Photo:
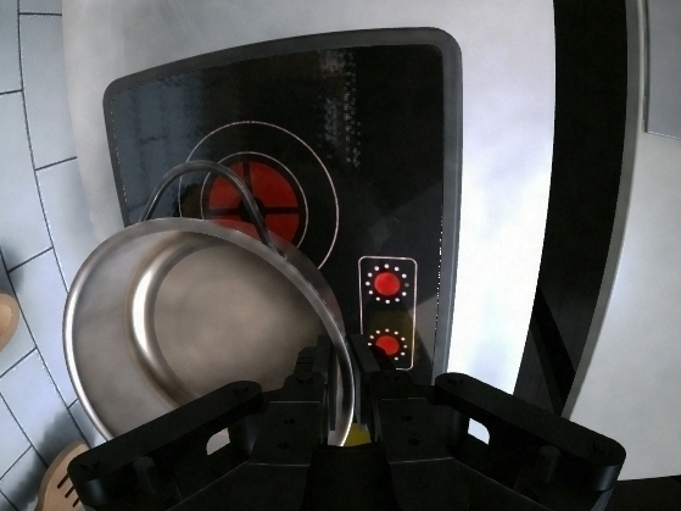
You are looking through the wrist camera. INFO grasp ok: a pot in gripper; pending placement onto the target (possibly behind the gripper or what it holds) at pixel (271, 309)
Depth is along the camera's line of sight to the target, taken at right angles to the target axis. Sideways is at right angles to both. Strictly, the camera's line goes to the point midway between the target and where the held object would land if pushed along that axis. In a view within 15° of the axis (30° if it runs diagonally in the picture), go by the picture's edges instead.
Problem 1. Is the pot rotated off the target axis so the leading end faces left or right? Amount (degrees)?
left, 1 degree
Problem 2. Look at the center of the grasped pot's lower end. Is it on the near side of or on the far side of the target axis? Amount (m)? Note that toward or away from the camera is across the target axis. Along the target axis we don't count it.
near side, 0.0020 m
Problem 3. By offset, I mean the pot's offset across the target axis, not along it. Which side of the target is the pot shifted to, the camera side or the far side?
The camera side, 2.0 mm.
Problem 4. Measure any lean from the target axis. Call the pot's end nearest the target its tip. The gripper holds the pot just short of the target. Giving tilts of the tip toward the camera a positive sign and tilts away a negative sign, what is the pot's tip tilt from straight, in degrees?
-15°
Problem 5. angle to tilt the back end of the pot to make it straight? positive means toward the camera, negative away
-15°
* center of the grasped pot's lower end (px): (231, 333)
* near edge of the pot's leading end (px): (292, 255)
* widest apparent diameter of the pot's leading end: 202 px
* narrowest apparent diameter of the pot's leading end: 176 px
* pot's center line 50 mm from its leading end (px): (190, 383)
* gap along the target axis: 0.0374 m
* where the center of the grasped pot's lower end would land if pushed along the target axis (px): (261, 297)
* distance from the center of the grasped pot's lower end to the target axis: 0.0088 m
